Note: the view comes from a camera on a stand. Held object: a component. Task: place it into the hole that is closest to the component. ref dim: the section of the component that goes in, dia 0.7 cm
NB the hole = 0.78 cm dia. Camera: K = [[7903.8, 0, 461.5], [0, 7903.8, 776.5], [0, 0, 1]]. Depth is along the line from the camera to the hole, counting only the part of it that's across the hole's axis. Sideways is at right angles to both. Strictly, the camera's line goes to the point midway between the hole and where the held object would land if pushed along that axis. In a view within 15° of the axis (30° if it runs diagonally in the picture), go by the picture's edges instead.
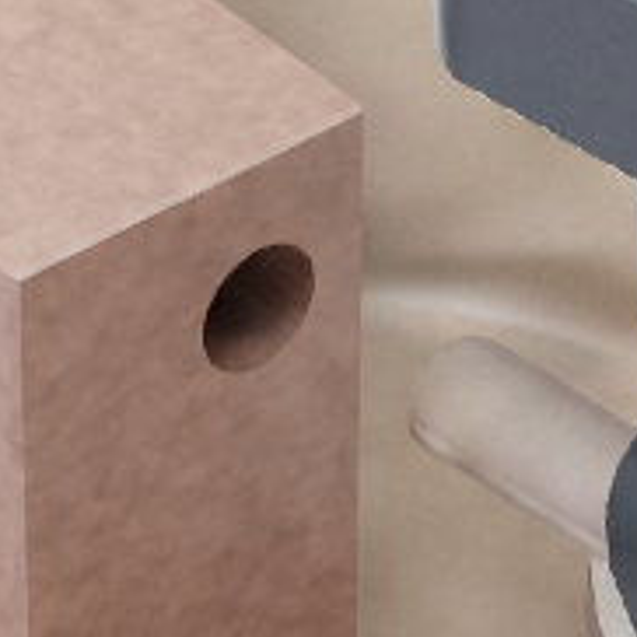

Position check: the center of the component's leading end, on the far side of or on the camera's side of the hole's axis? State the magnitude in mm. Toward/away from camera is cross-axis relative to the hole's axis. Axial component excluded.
far side, 8.2 mm
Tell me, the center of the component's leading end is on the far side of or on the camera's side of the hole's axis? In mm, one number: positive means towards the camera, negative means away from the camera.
-8.2
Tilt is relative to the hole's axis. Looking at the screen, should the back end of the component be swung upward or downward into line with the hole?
downward
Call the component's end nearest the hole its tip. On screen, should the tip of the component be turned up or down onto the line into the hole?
up
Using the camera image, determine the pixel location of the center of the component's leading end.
(449, 389)
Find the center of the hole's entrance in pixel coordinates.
(258, 308)
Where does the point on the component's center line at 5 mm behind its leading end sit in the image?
(518, 432)
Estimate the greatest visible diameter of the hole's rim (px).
146 px
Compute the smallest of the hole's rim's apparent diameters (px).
89 px
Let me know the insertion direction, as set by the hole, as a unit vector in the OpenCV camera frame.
[-0.65, -0.51, 0.56]
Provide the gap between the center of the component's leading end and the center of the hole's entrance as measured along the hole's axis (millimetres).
7.1 mm
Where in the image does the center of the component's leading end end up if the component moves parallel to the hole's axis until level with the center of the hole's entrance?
(362, 325)
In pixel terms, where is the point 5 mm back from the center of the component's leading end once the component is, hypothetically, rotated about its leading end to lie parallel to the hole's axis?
(510, 434)
